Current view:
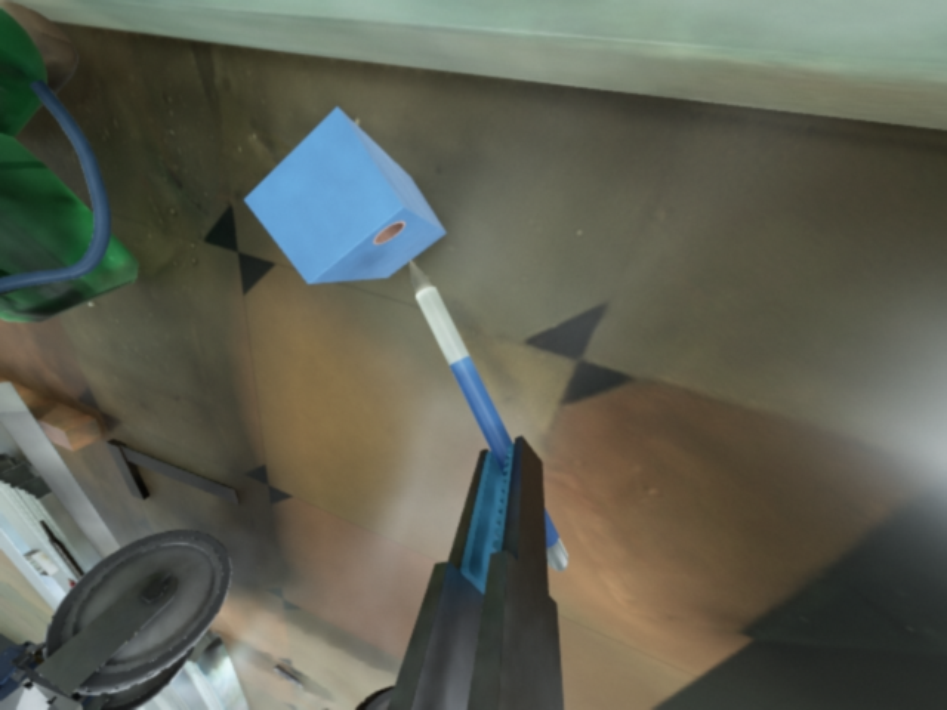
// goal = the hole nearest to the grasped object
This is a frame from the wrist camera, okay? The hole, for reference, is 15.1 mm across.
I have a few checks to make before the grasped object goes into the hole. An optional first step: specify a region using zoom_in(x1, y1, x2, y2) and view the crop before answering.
zoom_in(320, 200, 470, 350)
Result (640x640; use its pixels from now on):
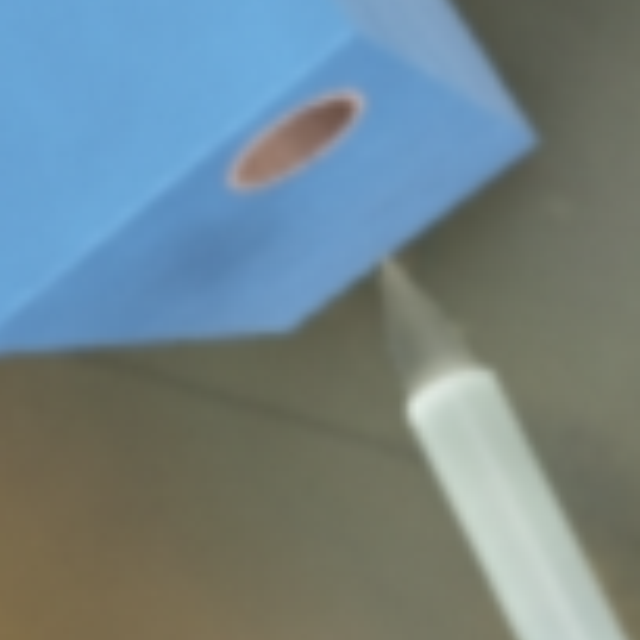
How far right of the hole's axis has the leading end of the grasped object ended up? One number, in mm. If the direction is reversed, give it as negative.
1
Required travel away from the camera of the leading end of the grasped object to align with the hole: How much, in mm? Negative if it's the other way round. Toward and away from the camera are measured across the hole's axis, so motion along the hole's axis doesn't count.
2
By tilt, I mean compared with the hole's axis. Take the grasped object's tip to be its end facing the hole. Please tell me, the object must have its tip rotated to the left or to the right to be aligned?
To the left.
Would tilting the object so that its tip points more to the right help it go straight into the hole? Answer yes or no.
no
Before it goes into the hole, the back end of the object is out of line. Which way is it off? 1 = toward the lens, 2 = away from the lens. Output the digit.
1
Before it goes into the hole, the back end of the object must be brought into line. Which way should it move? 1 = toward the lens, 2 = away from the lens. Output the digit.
2
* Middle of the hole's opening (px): (297, 141)
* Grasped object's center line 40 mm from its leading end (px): (543, 582)
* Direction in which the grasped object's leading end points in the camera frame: [-0.45, -0.89, 0.08]
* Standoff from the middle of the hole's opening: 15 mm
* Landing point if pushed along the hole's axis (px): (298, 134)
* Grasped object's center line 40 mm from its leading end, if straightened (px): (587, 561)
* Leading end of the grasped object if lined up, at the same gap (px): (379, 264)
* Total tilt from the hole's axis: 17°
